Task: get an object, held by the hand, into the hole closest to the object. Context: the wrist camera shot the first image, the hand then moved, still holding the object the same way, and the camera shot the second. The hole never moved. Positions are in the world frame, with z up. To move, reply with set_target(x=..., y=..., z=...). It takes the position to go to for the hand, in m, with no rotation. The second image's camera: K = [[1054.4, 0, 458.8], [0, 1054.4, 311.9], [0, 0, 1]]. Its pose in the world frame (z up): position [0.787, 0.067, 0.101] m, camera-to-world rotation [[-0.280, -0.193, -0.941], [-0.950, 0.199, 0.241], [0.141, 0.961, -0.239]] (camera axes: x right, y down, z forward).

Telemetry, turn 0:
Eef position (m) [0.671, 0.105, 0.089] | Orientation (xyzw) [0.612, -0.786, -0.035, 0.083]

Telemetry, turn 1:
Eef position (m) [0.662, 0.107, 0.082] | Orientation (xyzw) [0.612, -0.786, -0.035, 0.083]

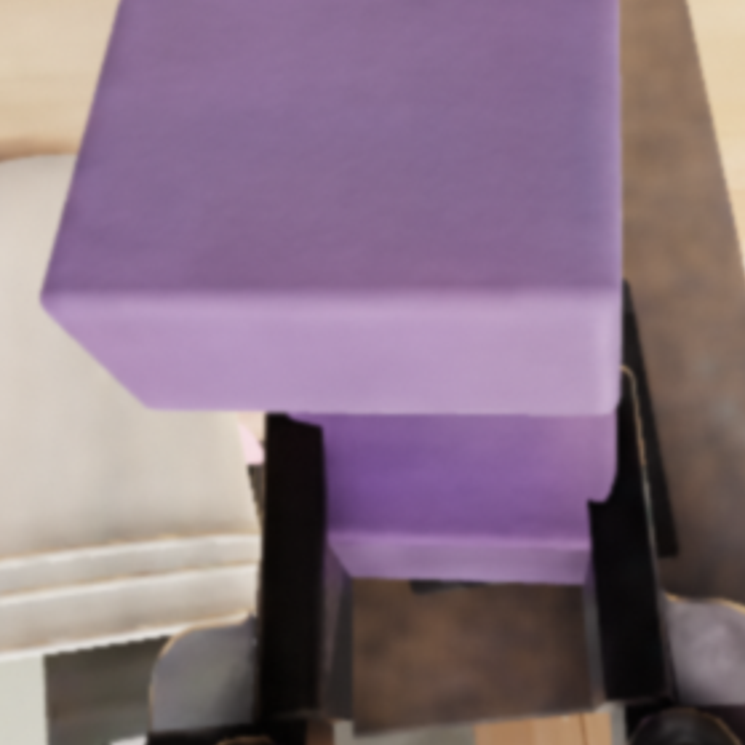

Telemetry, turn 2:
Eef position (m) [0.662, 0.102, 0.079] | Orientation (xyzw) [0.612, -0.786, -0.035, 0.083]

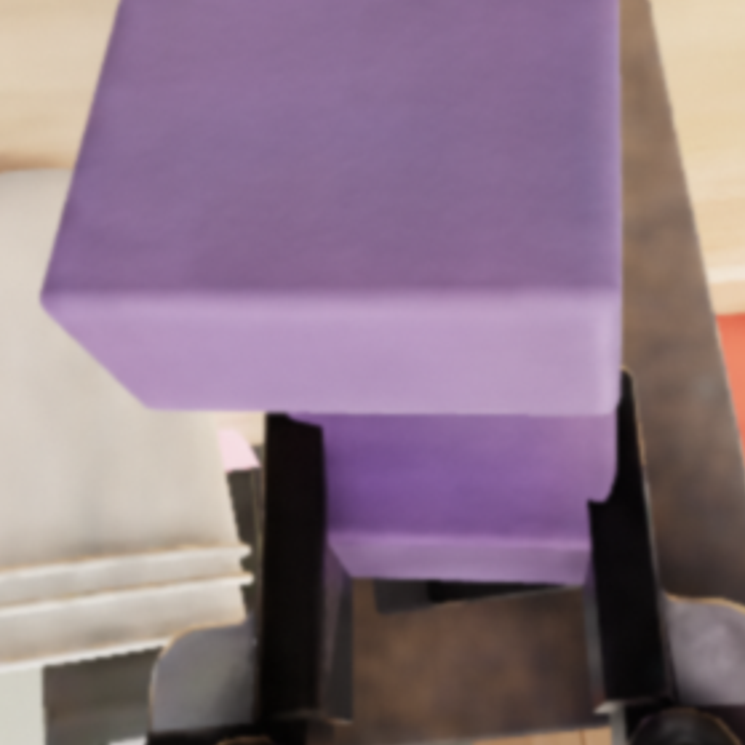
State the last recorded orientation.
[0.612, -0.786, -0.035, 0.083]
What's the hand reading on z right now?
0.079 m
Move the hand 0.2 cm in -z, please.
set_target(x=0.662, y=0.102, z=0.077)
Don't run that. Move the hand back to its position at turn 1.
set_target(x=0.662, y=0.107, z=0.082)
